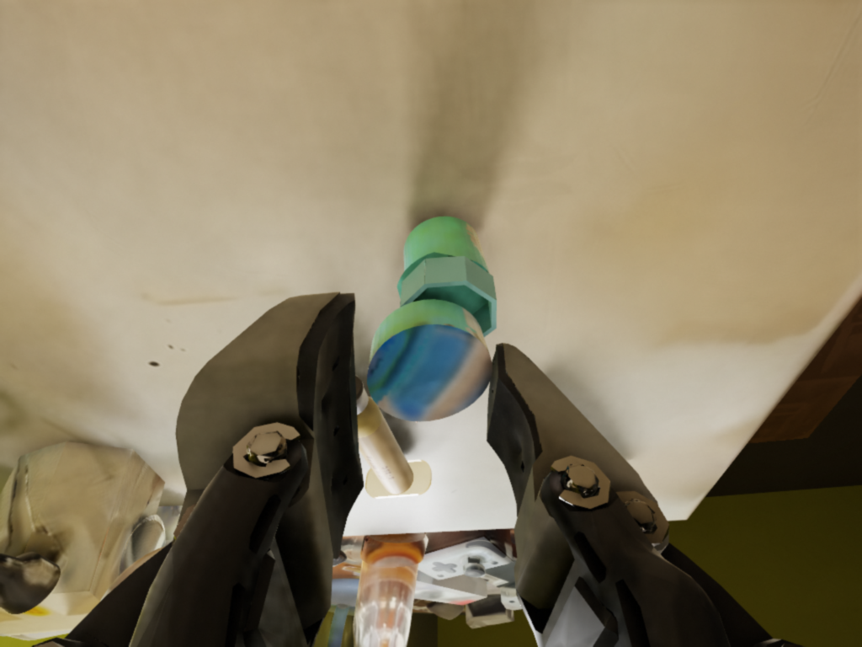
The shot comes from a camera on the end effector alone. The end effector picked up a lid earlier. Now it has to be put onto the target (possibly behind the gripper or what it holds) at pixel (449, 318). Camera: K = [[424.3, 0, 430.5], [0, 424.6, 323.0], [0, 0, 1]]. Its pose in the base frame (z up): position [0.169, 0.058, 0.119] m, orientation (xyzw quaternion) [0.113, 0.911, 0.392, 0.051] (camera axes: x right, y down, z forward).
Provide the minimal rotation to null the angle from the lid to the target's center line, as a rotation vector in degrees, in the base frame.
[-15, 4, 0]
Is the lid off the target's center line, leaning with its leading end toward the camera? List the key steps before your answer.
Leading end at [426, 349]
10 mm back along its center line: [426, 371]
If it were straight, that would be at [426, 378]
The difference has a component of 6.2 px toward the camera
At about 2.3 px/mm, that's 6.2 / 2.3 = 2.7 mm
Its rear end leans asin(2.7 / 10) = 16° that way, so its leading end points away from the camera
Final answer: No
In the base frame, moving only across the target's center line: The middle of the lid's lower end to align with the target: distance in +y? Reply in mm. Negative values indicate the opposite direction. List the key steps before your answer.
Move right ≈ 6.3 mm, along [-0.97, 0.23, 0.00]
Move away from the camera ≈ -5.8 mm, along [0.23, 0.97, 0.00]
y: 6.3 × 0.23 + -5.8 × 0.97 = -4.2 mm
Final answer: -4.2
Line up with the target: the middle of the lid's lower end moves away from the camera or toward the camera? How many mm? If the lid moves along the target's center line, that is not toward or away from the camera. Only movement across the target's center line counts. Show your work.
Leading end at [426, 349], target at [449, 318]
Gap along the axis ≈ 6.1 mm
Pushed straight on, it lands at [426, 332]
Its miss has a component of 13.9 px away from the camera
Scale that way ≈ 2.41 px/mm
Offset = 13.9 / 2.41 = 5.8 mm
Final answer: 5.8 mm toward
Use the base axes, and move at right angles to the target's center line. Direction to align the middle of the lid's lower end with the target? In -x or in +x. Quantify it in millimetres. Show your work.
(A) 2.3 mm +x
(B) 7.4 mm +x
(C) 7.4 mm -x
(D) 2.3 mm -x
Move right ≈ 6.3 mm, along [-0.97, 0.23, 0.00]
Move away from the camera ≈ -5.8 mm, along [0.23, 0.97, 0.00]
x: 6.3 × -0.97 + -5.8 × 0.23 = -7.4 mm
Final answer: C
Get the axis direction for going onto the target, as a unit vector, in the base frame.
[0.00, 0.00, -1.00]
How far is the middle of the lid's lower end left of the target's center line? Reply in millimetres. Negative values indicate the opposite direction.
+6.3
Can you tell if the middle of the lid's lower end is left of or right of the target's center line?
Left
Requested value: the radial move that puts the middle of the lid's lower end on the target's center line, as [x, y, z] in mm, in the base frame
[-7.5, -4.2, 0.0]
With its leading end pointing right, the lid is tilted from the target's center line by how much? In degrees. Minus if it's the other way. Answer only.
-1
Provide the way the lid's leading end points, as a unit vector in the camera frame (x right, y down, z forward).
[-0.01, -0.52, 0.86]
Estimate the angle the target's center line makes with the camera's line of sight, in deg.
46
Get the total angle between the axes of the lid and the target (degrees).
16
